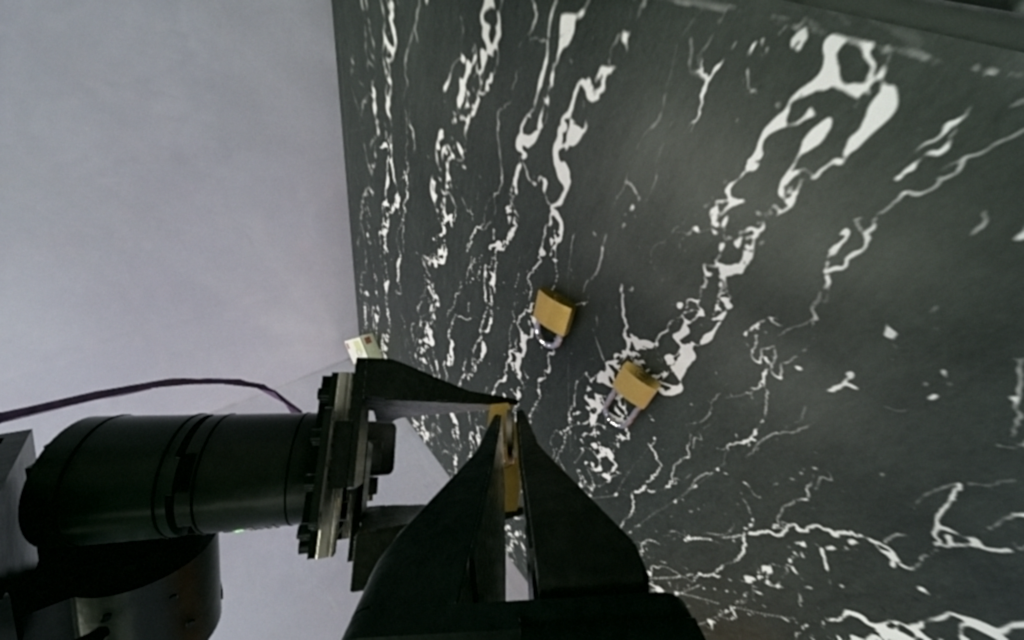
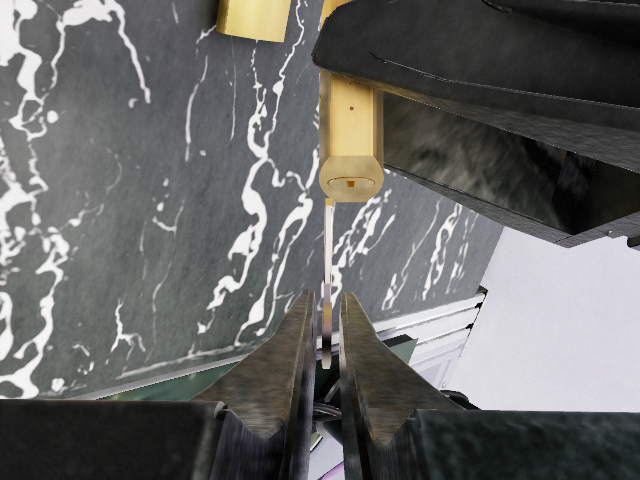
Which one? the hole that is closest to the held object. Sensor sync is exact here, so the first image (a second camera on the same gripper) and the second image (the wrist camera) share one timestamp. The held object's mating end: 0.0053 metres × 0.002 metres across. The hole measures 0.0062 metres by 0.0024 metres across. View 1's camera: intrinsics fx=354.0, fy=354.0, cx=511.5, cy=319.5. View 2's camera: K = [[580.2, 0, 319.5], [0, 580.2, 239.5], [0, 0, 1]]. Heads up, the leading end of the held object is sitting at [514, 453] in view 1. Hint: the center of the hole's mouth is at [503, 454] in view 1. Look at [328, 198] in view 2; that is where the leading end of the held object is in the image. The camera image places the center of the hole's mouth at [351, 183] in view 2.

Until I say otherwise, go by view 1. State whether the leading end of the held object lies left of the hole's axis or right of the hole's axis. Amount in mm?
Right, 5.4 mm

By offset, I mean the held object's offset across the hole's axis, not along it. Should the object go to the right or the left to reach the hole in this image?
The left

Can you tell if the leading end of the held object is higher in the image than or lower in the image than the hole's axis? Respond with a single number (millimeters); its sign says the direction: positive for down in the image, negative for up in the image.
-0.4

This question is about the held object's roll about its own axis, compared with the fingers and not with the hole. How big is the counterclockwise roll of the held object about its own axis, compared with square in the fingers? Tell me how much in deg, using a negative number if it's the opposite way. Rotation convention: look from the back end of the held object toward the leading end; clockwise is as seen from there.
+1.1

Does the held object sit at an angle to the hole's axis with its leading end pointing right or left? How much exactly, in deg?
0.0°

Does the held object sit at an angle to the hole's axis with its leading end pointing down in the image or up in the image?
Down
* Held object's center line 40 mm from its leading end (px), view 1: [509, 432]
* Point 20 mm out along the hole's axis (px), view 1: [499, 453]
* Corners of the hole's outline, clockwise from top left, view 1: [500, 448], [505, 447], [506, 461], [501, 462]
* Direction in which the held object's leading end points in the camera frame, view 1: [0.05, 0.52, 0.85]
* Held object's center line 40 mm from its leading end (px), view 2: [326, 360]
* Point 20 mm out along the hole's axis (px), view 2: [350, 265]
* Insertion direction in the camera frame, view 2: [0.01, -0.99, 0.13]
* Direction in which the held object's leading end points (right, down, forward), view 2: [0.01, -1.00, -0.03]
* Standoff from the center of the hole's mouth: 3.6 mm
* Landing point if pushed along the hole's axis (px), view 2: [329, 183]
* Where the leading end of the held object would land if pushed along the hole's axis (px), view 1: [514, 454]

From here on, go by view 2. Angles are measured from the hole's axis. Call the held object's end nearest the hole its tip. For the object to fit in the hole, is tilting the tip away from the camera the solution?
Yes

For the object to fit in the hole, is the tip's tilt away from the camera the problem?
No
